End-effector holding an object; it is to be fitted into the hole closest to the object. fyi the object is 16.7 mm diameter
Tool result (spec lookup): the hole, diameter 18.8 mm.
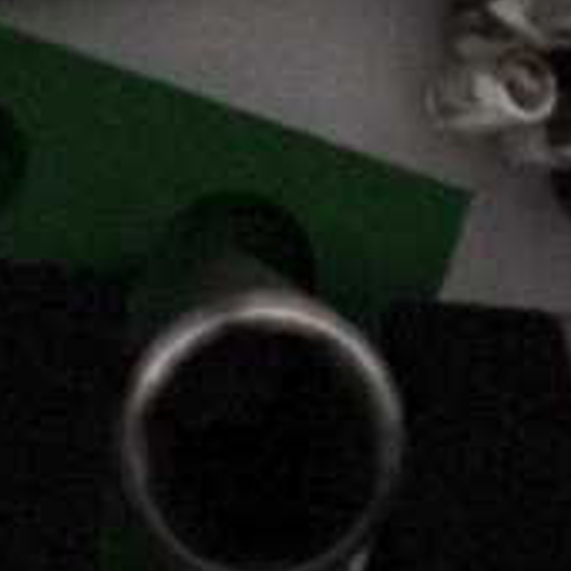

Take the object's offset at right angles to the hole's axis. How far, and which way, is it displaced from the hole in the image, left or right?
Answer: 3.0 mm left

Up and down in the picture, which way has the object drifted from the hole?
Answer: Down

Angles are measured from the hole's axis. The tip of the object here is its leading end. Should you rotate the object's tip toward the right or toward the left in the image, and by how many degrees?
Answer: Toward the right, 7°

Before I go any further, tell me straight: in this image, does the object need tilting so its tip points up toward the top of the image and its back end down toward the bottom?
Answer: No

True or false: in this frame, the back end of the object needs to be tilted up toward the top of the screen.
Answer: True
